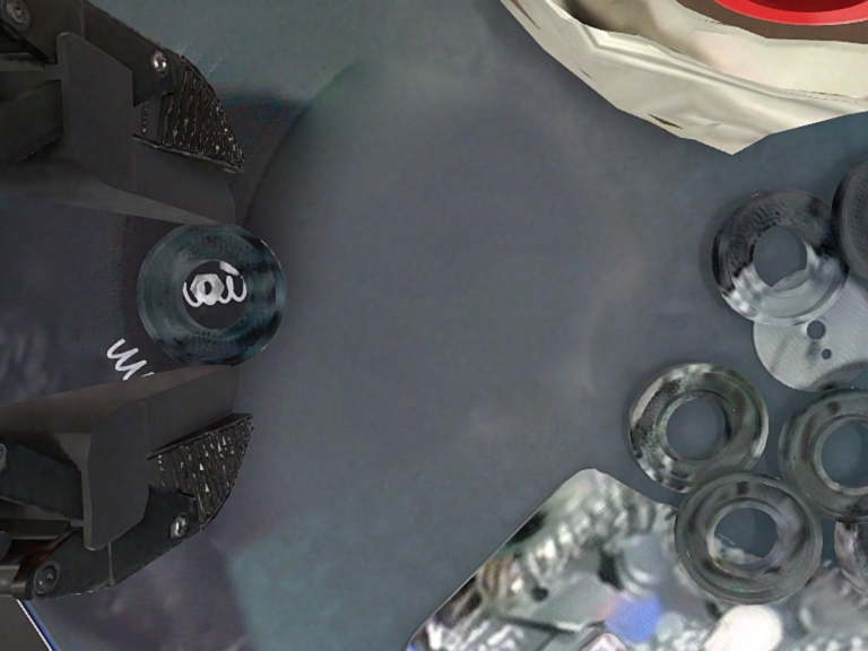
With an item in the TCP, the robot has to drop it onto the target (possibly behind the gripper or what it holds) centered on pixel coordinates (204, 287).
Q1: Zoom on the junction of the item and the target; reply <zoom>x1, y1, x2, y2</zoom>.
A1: <zoom>70, 170, 320, 420</zoom>
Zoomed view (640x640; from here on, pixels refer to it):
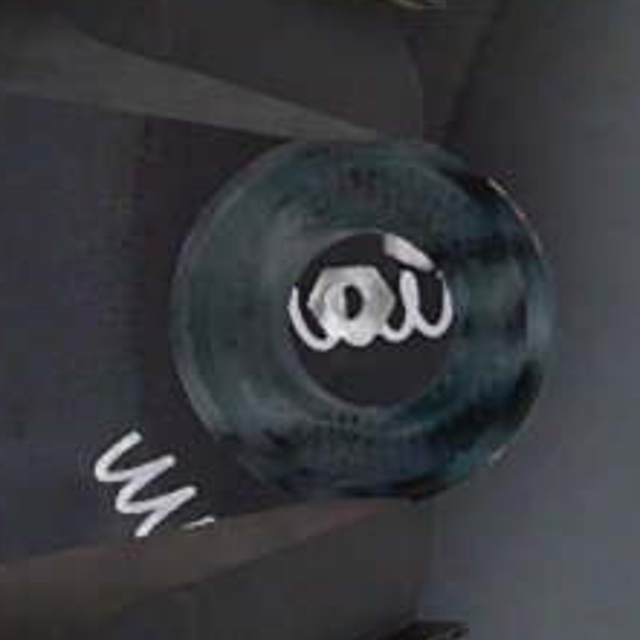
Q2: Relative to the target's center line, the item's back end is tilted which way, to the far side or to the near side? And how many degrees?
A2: near side, 0.4°
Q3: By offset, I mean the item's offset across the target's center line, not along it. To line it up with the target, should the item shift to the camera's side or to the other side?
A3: the other side
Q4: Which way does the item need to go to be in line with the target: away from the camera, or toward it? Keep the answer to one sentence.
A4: It needs to go away from the camera.
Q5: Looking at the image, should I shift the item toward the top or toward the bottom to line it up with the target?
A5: Shift it toward the top of the image.
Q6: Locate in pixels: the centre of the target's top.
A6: (344, 300)
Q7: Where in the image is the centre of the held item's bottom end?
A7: (377, 320)
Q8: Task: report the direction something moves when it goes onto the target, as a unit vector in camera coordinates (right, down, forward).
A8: [0.00, -0.05, 1.00]
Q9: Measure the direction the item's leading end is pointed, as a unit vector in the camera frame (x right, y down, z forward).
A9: [0.00, -0.04, 1.00]
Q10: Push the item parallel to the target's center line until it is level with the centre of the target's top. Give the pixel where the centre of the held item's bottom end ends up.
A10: (385, 320)
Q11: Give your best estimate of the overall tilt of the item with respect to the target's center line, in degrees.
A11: 0.5°
